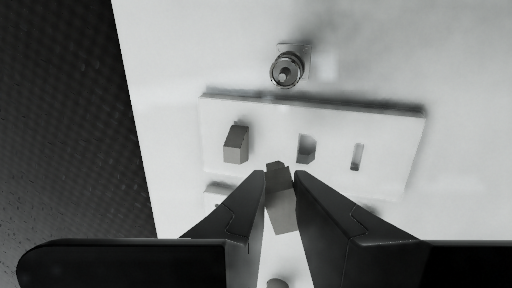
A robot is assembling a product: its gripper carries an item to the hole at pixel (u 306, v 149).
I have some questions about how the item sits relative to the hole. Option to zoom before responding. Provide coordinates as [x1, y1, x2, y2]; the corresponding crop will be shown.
[200, 120, 350, 270]
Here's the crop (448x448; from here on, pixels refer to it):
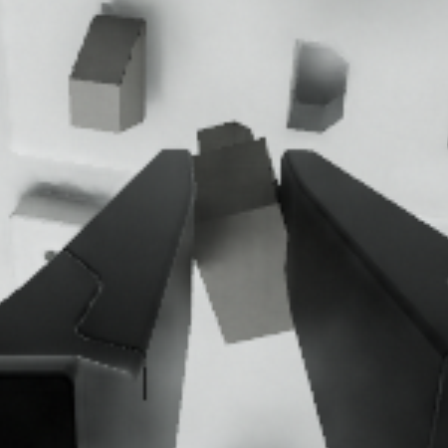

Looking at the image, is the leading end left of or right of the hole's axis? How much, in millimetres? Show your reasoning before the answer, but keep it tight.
Leading end at [235, 166], hole at [318, 88]
Gap along the axis ≈ 27.8 mm
Pushed straight in, it lands at [260, 87]
Its miss has a component of 56.5 px left
Scale that way ≈ 5.44 px/mm
Offset = 56.5 / 5.44 = 10.4 mm
=> 10.4 mm left

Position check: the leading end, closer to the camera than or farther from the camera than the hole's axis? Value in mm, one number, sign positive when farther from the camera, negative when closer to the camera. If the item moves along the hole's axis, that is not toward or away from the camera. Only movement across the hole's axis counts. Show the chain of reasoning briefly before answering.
Leading end at [235, 166], hole at [318, 88]
Gap along the axis ≈ 27.8 mm
Pushed straight in, it lands at [260, 87]
Its miss has a component of 12.6 px farther from the camera
Scale that way ≈ 4.77 px/mm
Offset = 12.6 / 4.77 = 2.6 mm
=> 2.6

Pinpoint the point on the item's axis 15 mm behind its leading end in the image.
[243, 226]

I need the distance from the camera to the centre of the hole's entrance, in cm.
15.3 cm

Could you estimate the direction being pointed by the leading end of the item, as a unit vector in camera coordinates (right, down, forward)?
[0.00, -0.45, 0.89]

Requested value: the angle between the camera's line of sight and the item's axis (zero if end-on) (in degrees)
34
